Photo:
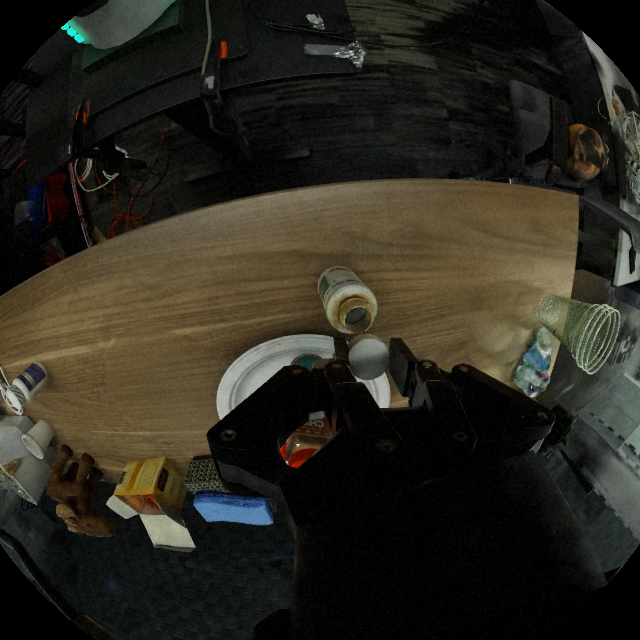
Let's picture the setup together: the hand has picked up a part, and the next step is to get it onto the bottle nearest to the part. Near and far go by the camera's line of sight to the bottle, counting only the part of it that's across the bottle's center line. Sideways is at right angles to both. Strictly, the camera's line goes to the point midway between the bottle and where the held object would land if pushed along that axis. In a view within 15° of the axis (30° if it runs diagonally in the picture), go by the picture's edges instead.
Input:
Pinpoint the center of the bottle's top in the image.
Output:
[358, 320]
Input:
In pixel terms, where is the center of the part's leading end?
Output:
[365, 354]
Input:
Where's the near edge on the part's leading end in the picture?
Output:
[355, 336]
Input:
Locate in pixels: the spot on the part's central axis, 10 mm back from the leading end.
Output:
[368, 359]
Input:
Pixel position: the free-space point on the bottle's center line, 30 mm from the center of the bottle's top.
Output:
[369, 339]
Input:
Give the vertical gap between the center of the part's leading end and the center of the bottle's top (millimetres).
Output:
31.7
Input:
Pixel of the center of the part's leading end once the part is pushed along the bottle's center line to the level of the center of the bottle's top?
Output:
[354, 333]
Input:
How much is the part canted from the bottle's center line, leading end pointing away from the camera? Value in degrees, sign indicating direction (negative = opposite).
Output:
+14.8
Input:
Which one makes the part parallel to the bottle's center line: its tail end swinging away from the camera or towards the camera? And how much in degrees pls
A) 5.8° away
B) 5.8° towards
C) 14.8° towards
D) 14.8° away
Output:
D
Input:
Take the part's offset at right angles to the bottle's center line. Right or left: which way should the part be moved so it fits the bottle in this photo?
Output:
right
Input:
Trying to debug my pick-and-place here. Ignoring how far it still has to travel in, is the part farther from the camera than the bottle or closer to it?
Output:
Farther
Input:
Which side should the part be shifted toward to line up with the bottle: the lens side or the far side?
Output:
the lens side
